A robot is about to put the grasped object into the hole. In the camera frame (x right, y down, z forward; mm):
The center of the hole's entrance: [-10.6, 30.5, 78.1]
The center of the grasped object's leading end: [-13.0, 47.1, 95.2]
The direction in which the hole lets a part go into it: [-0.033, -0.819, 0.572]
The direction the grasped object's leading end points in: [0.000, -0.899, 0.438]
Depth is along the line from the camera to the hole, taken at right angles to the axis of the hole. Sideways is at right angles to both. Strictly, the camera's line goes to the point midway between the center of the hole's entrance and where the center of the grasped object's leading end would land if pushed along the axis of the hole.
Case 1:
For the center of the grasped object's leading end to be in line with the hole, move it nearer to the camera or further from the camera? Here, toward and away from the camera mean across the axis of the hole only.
Nearer
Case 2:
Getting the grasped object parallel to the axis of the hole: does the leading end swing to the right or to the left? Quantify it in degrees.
1° left
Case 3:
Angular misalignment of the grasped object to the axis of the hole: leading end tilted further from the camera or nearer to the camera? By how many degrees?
9° nearer
